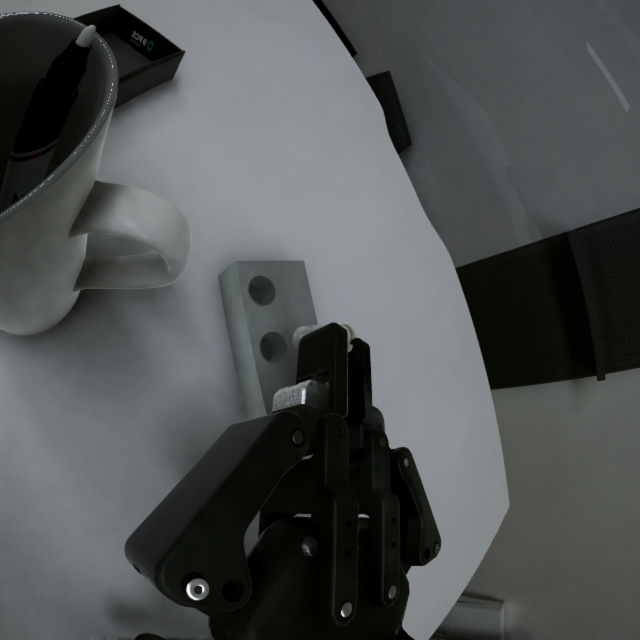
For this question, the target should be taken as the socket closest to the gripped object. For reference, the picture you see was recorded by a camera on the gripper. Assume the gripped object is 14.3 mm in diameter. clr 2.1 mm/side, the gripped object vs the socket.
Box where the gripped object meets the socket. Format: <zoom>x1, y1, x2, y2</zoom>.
<zoom>240, 310, 360, 430</zoom>
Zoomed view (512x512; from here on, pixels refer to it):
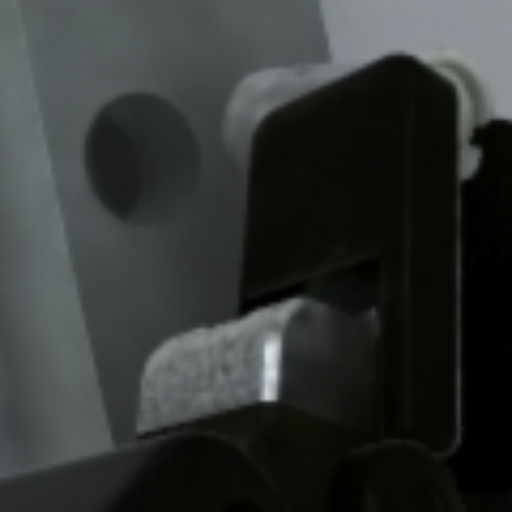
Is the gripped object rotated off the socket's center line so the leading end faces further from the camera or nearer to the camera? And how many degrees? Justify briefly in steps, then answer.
If it were straight, the gripped object would be seen about 37° from end-on
It's seen about 40° from end-on
Its back end leans 40 - 37 = 3° further from the camera, so its leading end points nearer to the camera
=> nearer, 3 degrees
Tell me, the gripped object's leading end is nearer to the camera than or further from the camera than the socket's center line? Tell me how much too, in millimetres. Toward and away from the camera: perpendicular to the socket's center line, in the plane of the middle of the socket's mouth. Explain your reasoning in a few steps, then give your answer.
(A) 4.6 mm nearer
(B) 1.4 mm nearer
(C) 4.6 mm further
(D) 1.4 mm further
Leading end at [271, 133], socket at [144, 159]
Gap along the axis ≈ 35.8 mm
Pushed straight in, it lands at [117, 171]
Its miss has a component of 29.1 px nearer to the camera
Scale that way ≈ 6.31 px/mm
Offset = 29.1 / 6.31 = 4.6 mm
=> A
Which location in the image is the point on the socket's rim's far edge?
[198, 145]
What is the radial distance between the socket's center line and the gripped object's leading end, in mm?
4.7 mm
